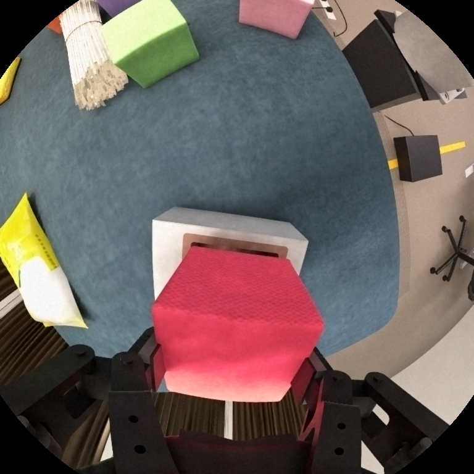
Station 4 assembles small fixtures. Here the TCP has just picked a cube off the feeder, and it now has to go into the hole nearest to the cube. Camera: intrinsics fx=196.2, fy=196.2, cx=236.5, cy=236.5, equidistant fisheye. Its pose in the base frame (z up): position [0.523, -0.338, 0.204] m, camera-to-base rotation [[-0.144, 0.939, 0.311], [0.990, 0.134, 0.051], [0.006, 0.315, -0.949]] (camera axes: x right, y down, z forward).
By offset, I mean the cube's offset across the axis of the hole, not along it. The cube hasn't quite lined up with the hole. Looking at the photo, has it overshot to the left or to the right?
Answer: It has overshot to the right.
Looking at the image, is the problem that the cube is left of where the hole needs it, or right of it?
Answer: It's right of it.
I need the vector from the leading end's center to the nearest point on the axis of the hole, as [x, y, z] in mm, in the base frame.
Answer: [6.3, -3.4, 0.0]
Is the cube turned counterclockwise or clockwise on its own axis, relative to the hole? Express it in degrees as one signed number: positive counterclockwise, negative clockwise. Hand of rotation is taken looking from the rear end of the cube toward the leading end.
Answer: 0
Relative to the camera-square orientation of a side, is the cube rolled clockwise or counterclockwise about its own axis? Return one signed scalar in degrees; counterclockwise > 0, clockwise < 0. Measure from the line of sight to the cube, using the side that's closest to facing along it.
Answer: -6
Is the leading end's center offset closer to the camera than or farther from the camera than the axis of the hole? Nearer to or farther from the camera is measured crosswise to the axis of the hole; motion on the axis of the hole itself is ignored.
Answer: closer
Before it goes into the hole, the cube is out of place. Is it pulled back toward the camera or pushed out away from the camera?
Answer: Pulled back
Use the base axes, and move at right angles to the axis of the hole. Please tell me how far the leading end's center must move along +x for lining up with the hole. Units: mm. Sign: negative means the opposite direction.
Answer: 6
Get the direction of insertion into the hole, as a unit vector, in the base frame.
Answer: [0.00, 0.00, -1.00]
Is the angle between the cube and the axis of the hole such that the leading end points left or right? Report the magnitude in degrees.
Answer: right, 1°
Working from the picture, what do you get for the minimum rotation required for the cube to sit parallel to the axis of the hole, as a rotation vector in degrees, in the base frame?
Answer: [-1, 1, 0]
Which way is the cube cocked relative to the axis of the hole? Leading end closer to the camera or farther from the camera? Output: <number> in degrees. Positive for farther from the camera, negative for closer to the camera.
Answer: 1
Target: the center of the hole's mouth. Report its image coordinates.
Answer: x=229, y=286
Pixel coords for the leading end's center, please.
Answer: x=234, y=294
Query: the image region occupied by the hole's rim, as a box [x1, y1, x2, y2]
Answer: [187, 241, 279, 320]
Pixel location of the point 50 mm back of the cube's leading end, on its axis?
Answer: x=232, y=343
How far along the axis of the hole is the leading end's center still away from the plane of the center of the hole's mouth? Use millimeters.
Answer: 20 mm
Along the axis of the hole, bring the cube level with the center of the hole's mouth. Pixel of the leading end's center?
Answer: x=234, y=280
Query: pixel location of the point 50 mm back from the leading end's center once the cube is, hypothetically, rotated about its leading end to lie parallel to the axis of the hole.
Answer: x=234, y=344
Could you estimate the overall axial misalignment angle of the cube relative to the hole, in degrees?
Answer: 1°
